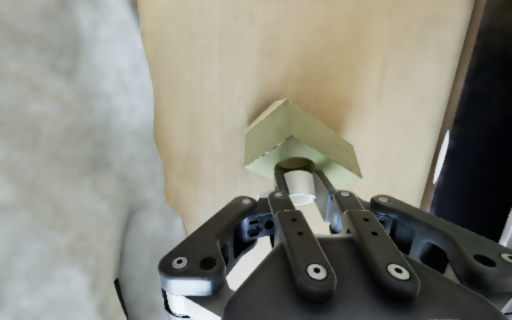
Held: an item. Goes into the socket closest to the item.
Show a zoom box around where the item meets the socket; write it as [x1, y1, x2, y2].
[270, 130, 370, 230]
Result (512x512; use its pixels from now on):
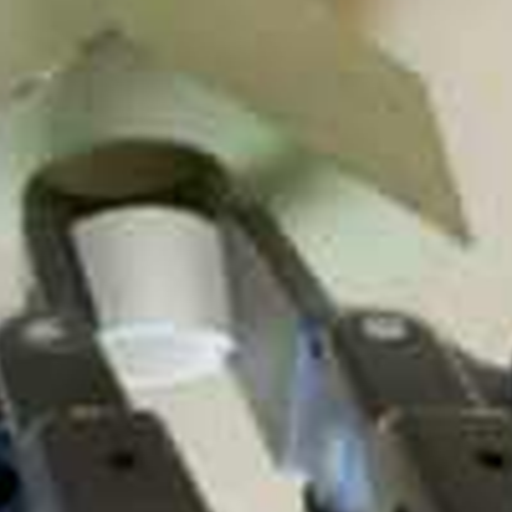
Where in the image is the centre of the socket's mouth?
[125, 198]
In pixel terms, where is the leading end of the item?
[131, 240]
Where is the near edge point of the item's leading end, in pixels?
[127, 204]
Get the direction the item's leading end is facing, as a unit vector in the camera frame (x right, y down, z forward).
[-0.02, -0.88, 0.48]
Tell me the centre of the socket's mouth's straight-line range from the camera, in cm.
17.2 cm
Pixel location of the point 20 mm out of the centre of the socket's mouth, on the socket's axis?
[138, 320]
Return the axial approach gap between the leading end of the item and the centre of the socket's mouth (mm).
3.2
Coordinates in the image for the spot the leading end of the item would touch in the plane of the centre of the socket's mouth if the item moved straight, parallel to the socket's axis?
[129, 222]
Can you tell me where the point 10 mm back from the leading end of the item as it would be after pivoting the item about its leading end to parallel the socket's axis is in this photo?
[137, 299]
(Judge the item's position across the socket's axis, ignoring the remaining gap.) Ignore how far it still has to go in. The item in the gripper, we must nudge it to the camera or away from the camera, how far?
To the camera, 7.3 mm.
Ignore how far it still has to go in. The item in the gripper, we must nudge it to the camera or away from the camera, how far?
To the camera, 7.3 mm.
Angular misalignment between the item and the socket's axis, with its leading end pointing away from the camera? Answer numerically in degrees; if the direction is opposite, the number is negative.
-6
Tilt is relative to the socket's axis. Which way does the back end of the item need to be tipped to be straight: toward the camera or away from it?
The back end needs to be tipped toward the camera.
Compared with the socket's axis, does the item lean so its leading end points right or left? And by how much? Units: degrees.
0°
